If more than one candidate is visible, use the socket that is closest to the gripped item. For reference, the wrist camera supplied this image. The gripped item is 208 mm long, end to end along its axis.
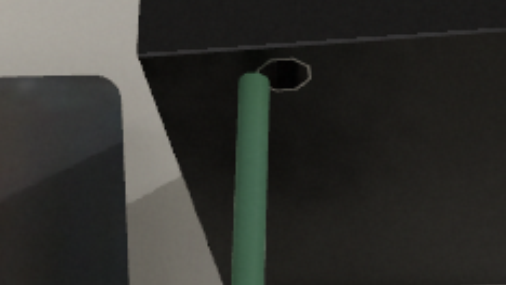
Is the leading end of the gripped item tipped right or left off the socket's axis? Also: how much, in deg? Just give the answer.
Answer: right, 1°
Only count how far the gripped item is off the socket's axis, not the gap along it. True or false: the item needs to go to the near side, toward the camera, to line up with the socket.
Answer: False
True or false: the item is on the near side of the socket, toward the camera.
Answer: True
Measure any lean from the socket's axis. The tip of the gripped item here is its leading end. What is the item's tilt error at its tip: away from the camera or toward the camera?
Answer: The tip is off by 3° away from the camera.
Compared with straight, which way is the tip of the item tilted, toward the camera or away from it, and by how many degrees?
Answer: Away from the camera, 3°
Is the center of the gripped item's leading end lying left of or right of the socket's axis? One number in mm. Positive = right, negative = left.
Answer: -4.4
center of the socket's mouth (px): (284, 75)
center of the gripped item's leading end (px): (254, 81)
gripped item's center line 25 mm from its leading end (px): (249, 227)
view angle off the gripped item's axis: 55°
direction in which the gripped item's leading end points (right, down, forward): [0.05, -0.87, 0.49]
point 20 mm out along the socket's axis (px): (283, 192)
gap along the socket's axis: 2.4 mm
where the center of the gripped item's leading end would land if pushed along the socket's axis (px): (254, 67)
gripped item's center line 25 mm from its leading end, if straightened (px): (252, 231)
